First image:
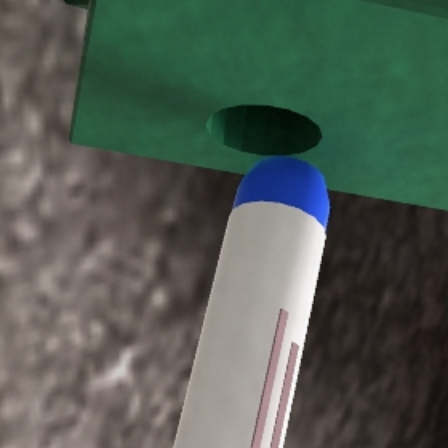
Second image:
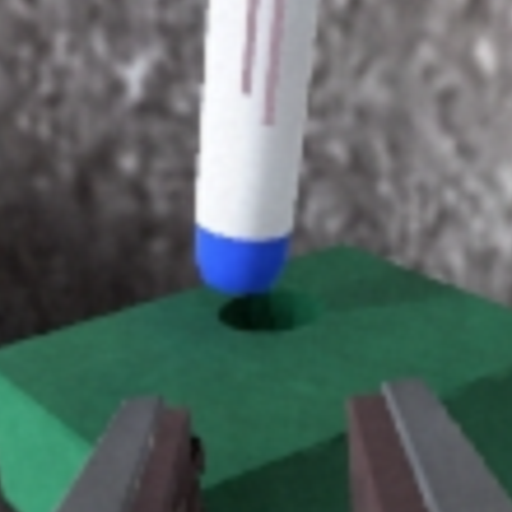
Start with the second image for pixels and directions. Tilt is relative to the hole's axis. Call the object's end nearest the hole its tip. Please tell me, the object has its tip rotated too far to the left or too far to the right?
Too far to the left.
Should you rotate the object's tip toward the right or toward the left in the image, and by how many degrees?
Toward the right, 10°
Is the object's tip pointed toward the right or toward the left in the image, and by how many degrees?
Toward the left, 10°
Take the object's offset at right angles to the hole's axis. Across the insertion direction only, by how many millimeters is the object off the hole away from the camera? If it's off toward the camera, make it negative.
-1.0 mm
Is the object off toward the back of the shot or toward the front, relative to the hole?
Toward the front
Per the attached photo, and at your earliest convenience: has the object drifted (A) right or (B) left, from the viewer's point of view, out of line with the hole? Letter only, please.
B
